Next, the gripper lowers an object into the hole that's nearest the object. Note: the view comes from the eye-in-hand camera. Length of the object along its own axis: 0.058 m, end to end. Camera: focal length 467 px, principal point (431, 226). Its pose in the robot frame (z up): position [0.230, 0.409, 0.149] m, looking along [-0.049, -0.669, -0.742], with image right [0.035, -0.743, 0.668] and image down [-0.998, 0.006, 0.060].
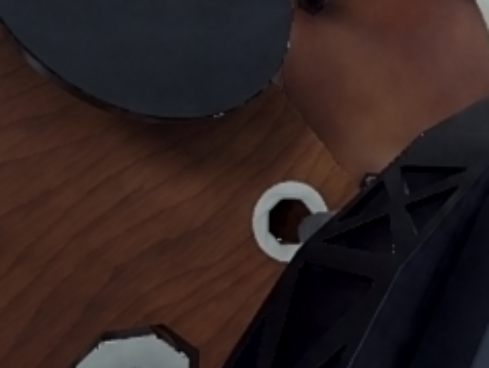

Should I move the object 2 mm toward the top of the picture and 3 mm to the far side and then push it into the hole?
No. That move goes the wrong way. Tilt the object's tail end 4° toward the bottom of the picture and 14° to the near side, pivoting on its leading end. Shift the object 2 mm toward the top of the picture and 3 mm to the near side. Then guide it straight in.
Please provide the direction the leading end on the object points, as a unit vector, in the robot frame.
[-0.04, 0.24, -0.97]
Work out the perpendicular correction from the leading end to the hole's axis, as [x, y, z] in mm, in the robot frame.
[2.1, 2.6, 0.0]
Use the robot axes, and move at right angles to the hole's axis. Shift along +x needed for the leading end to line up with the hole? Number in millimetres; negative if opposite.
2
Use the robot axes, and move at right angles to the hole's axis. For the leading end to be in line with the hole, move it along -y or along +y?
+y
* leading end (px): (309, 231)
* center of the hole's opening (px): (292, 222)
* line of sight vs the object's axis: 41°
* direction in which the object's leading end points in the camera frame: [-0.83, -0.02, 0.56]
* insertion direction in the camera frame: [-0.67, -0.06, 0.74]
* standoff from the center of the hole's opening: 4 mm
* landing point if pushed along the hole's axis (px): (302, 230)
